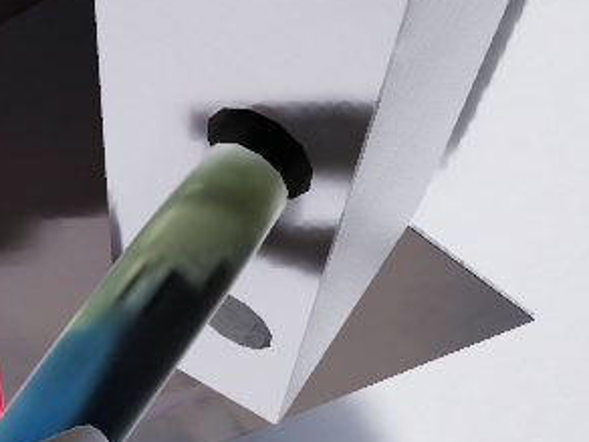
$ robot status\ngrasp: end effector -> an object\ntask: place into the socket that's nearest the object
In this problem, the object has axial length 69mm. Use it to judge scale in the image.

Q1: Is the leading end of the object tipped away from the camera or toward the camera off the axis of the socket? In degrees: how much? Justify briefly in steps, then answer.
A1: Leading end at (246, 178)
30 mm back along its center line: (77, 408)
If it were straight, that would be at (76, 408)
The difference has a component of 0.8 px toward the camera
At about 3.19 px/mm, that's 0.8 / 3.19 = 0.3 mm
Its rear end leans asin(0.3 / 30) = 1° that way, so its leading end points away from the camera
So: away, 1 deg

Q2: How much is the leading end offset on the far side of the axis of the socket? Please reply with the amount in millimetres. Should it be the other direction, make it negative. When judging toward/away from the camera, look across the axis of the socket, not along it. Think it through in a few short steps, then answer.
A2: Leading end at (246, 178), socket at (258, 154)
Gap along the axis ≈ 6.7 mm
Pushed straight in, it lands at (279, 132)
Its miss has a component of 30.3 px toward the camera
Scale that way ≈ 5.8 px/mm
Offset = 30.3 / 5.8 = 5.2 mm
So: -5.2

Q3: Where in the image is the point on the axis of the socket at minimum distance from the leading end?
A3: (226, 198)

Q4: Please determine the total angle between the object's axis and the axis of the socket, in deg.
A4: 1 deg
